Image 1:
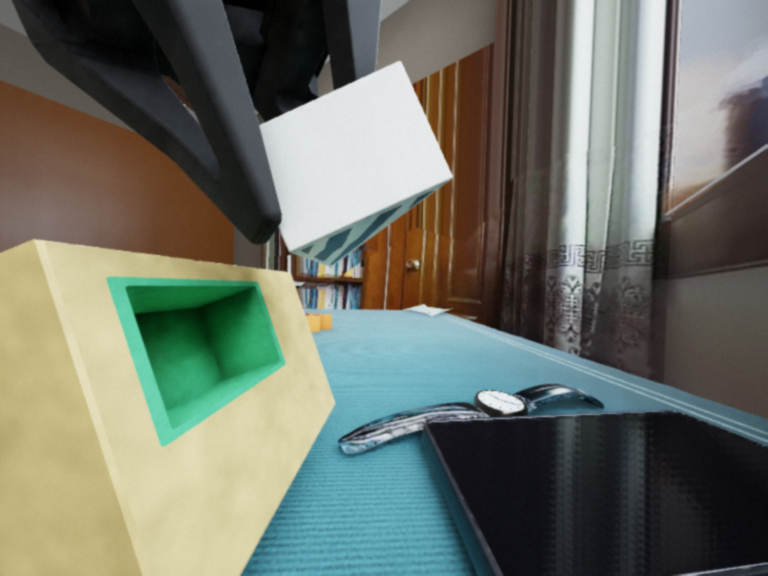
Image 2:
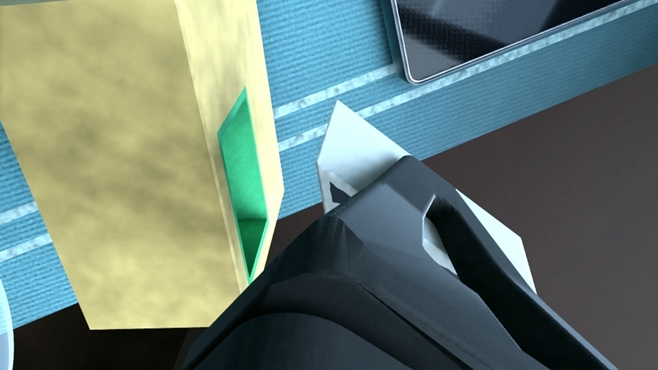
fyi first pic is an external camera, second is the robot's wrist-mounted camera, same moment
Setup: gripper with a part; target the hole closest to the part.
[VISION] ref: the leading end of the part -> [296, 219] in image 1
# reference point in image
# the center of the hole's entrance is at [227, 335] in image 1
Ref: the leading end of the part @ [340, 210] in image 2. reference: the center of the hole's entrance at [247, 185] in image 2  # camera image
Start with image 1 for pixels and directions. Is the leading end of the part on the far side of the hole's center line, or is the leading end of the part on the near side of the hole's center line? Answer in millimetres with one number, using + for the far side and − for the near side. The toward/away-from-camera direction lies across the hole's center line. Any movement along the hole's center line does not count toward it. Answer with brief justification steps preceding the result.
Image 1: leading end at [296, 219], hole at [227, 335]
Image 2: leading end at [340, 210], hole at [247, 185]
Let g be the gap along the axis, d the offset away from image 1's camera, and s the offset downward in image 1
s ≈ -24.4 mm
In image 1 it looks 26.9 mm out along the axis: 0.78 g + 0.62 d + 0.12 s = 26.9
In image 2 it looks 19.7 mm out along the axis: 0.97 g - 0.17 d + 0.18 s = 19.7
Solving: g = 27.3 mm, d = 13.8 mm
So: 13.8
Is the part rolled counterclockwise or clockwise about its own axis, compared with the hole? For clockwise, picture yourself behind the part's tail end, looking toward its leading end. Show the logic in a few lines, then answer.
Across its leading end, its midline runs from [276, 177] to [315, 262]
Matched to the hole, that would run from [277, 177] to [315, 262]
So it's rolled about 2° counterclockwise
So: Counterclockwise
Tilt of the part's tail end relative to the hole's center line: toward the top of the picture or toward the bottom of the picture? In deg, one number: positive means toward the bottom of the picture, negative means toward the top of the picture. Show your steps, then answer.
Leading end at [296, 219]
30 mm back along its center line: [384, 179]
If it were straight, that would be at [387, 185]
The difference has a component of 7.4 px toward the top of the picture
At about 3.5 px/mm, that's 7.4 / 3.5 = 2.1 mm
Its tail end leans asin(2.1 / 30) = 4° that way, so its leading end points toward the bottom of the picture
So: -4
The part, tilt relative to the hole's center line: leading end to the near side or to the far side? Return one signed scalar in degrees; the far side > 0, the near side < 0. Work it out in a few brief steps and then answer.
Leading end at [296, 219]
30 mm back along its center line: [384, 179]
If it were straight, that would be at [387, 185]
The difference has a component of 1.6 px to the far side
At about 0.68 px/mm, that's 1.6 / 0.68 = 2.4 mm
Its tail end leans asin(2.4 / 30) = 5° that way, so its leading end points to the near side
So: -5
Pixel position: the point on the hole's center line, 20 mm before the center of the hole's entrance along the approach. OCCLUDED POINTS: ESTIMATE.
[291, 312]
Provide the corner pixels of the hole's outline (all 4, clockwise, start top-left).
[124, 285], [255, 286], [281, 361], [172, 430]
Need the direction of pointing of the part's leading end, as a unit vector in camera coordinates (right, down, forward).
[-0.91, 0.41, 0.01]
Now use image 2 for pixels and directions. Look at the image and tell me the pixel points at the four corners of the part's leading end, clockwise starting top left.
[335, 98], [357, 243], [345, 326], [314, 162]
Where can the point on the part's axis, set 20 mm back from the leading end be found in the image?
[433, 206]
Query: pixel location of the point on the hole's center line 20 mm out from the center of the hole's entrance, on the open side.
[319, 182]
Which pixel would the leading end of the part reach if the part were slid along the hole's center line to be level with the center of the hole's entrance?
[218, 216]
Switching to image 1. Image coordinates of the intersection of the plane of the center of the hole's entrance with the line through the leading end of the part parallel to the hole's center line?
[217, 249]
